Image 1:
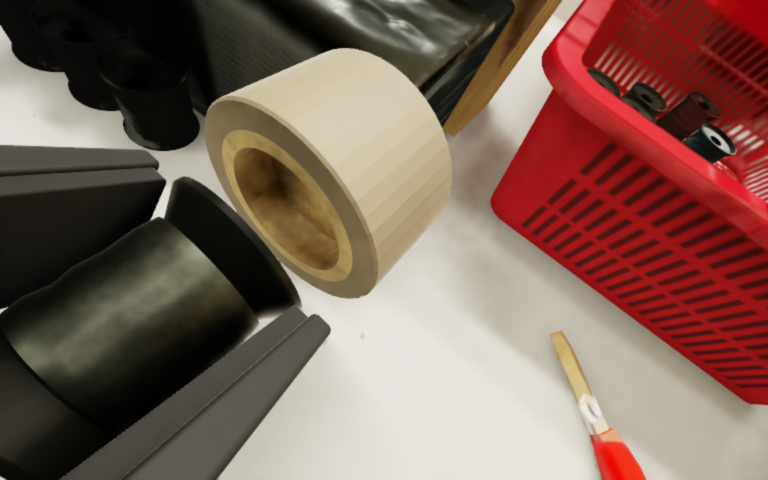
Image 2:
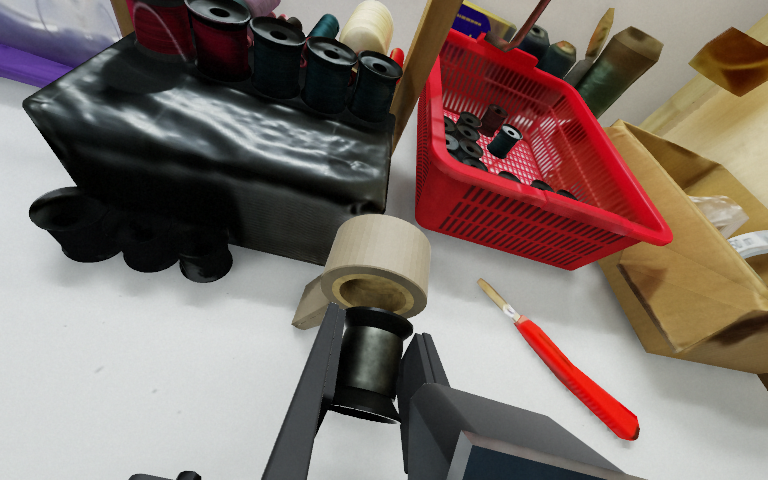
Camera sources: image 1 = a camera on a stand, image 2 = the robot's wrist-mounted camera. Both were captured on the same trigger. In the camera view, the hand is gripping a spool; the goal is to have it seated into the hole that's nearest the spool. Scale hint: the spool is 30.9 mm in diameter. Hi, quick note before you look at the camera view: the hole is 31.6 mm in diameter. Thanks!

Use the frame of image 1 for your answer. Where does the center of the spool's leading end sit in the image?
(240, 250)
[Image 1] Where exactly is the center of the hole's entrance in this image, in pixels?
(284, 214)
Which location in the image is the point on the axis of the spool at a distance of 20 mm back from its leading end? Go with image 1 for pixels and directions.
(132, 333)
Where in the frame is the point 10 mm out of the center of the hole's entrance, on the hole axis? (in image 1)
(247, 241)
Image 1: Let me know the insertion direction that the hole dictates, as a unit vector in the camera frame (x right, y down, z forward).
[0.59, -0.60, 0.54]
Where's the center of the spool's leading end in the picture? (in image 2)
(377, 322)
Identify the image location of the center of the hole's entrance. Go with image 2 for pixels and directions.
(372, 297)
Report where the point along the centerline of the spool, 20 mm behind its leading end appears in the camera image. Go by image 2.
(366, 372)
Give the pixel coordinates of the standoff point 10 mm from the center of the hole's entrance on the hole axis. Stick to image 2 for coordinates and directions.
(368, 316)
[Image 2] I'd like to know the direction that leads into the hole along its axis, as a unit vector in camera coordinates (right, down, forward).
[0.17, -0.77, 0.62]
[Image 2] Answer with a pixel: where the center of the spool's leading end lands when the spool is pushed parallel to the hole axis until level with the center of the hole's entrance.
(382, 293)
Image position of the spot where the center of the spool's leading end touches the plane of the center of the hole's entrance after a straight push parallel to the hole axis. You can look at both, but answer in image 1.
(297, 208)
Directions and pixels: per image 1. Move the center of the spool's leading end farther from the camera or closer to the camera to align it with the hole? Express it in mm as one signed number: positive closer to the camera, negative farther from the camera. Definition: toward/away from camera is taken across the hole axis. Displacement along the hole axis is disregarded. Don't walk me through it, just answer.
-7
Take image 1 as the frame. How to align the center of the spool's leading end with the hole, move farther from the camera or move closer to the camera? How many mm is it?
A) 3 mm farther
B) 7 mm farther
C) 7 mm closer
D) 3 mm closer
B
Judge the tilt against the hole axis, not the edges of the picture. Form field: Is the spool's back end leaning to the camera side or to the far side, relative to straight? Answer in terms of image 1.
The back end leans 3° to the far side.
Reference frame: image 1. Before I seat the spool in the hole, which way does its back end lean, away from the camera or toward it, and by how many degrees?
Away from the camera, by 3 degrees.
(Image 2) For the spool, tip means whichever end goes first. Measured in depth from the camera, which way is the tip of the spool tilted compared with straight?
Toward the camera
